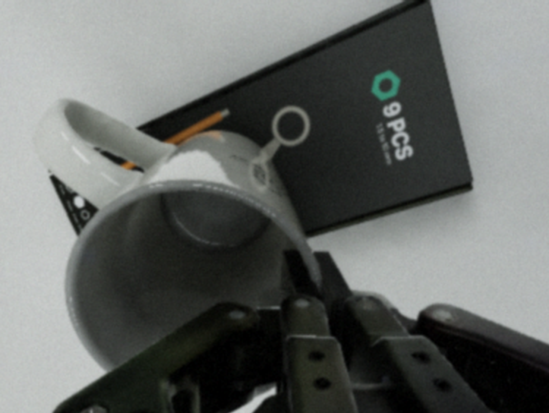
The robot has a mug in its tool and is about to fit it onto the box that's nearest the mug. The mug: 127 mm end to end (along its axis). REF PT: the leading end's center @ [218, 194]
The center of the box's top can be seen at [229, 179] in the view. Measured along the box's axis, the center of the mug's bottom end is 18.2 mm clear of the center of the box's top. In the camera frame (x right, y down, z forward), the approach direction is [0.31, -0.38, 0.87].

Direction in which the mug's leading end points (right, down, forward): [0.08, -0.46, 0.89]
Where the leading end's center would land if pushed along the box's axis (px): [227, 188]
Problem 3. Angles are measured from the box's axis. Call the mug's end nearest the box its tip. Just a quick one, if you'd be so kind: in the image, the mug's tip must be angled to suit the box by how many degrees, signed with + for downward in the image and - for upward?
+4°
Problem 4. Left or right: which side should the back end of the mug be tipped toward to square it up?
Left
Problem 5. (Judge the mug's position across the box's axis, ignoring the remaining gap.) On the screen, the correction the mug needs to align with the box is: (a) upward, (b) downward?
(a) upward
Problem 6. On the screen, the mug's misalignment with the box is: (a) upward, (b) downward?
(b) downward
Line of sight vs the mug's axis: 17 deg
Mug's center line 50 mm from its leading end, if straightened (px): [186, 217]
